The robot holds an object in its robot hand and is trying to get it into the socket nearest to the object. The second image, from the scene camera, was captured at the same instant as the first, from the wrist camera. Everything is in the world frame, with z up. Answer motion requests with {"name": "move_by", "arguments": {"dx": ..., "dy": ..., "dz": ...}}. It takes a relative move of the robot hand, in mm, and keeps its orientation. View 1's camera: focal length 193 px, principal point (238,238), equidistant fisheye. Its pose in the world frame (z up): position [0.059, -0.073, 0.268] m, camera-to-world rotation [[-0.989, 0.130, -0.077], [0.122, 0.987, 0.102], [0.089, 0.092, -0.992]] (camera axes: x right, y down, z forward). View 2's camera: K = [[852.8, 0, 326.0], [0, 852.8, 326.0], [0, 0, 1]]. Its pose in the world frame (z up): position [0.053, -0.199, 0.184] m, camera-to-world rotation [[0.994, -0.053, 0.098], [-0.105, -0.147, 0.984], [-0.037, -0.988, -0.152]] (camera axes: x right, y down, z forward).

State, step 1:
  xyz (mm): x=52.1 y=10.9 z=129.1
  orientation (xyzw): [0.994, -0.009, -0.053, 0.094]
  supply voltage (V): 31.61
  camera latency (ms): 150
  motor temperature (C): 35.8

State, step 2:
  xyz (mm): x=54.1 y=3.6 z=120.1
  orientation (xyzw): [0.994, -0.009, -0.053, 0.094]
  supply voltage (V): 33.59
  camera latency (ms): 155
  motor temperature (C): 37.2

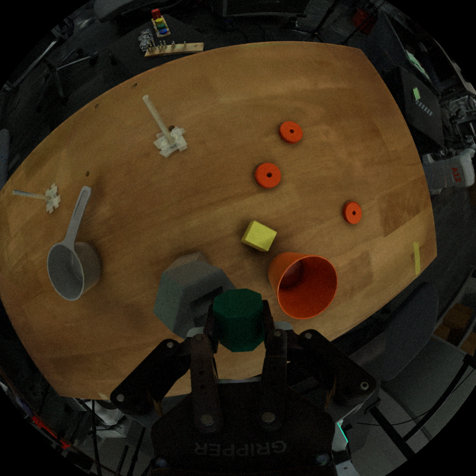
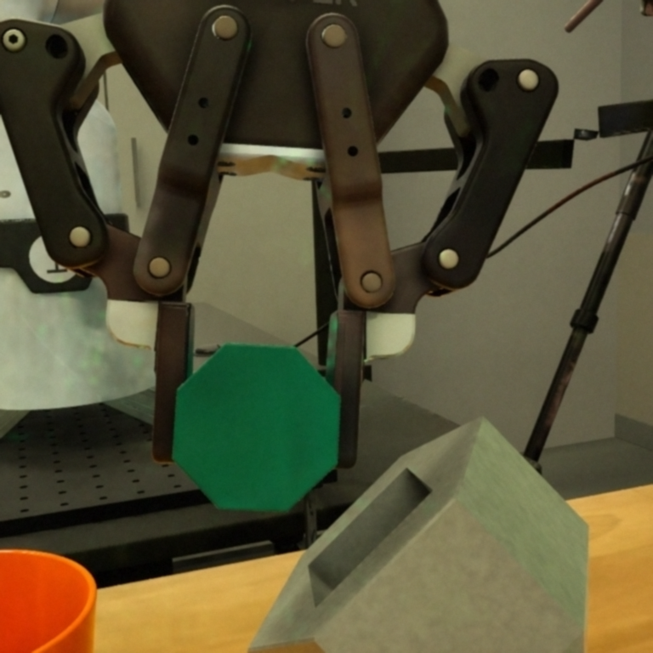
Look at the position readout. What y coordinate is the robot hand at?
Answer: 3.6 mm
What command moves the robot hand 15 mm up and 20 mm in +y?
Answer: {"name": "move_by", "arguments": {"dx": 0.0, "dy": 20.0, "dz": 15.0}}
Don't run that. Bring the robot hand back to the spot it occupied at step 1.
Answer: {"name": "move_by", "arguments": {"dx": -2.0, "dy": 7.3, "dz": 9.0}}
